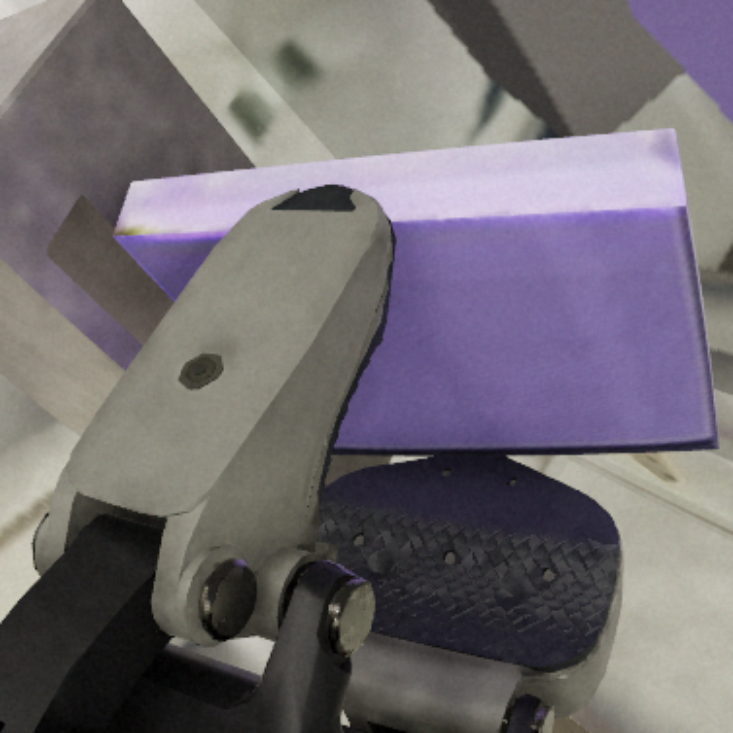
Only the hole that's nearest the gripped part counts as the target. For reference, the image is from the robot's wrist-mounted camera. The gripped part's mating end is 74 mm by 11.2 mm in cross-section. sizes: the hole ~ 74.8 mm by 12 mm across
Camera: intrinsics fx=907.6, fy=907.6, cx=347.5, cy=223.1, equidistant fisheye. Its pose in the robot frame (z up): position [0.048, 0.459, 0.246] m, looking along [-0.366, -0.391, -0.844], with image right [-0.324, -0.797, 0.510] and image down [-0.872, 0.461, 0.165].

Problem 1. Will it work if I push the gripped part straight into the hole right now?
Not yet. Tilt the gripped part's rear end 5° down in the image and 12° towards the camera, pivoting on its leading end. Turn it 3° clockwise, as seen from its rear end. Shift the gripped part 3.3 mm down in the image and 0.5 mm towards the camera. Then slide it straight in.

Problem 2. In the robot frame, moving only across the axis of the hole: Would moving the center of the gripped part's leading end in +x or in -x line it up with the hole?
-x

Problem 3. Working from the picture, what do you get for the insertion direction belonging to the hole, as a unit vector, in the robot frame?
[0.00, 0.40, -0.92]

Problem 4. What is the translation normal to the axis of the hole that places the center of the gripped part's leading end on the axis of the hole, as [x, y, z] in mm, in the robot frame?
[-2.3, 2.3, 1.0]

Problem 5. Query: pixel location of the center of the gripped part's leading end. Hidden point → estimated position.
(236, 339)

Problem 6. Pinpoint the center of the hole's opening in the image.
(199, 355)

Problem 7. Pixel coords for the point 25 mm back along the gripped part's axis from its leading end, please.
(366, 335)

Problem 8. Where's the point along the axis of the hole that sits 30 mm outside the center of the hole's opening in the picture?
(328, 366)

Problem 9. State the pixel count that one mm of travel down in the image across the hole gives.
5.5

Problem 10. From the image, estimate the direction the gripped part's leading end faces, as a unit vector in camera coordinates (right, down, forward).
[-0.90, 0.08, 0.43]

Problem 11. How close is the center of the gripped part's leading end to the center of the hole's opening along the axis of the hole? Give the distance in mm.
8.5 mm

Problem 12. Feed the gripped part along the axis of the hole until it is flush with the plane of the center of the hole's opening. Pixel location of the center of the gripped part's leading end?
(202, 336)

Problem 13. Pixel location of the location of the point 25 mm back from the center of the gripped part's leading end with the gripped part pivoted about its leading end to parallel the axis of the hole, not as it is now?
(349, 347)
